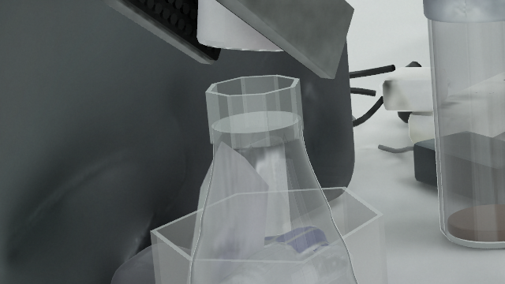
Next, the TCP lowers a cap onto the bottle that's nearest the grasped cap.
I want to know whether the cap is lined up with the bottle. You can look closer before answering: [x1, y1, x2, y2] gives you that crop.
[170, 0, 360, 190]
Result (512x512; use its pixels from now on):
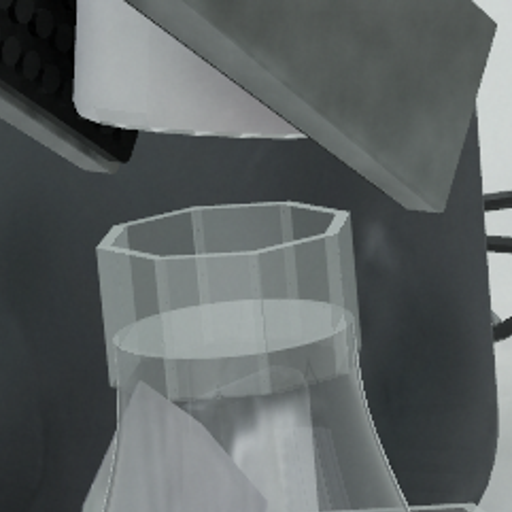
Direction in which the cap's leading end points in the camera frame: [-0.05, 0.99, 0.14]
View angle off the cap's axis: 85.2°
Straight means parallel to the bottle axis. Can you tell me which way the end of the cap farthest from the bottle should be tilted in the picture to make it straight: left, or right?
Left
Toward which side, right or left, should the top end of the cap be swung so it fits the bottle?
left
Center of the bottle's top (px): (222, 229)
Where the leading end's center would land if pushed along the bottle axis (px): (236, 226)
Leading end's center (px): (227, 125)
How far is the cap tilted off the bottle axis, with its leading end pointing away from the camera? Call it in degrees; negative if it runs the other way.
-5.5
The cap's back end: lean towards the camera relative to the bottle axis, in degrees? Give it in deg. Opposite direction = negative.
-5.5
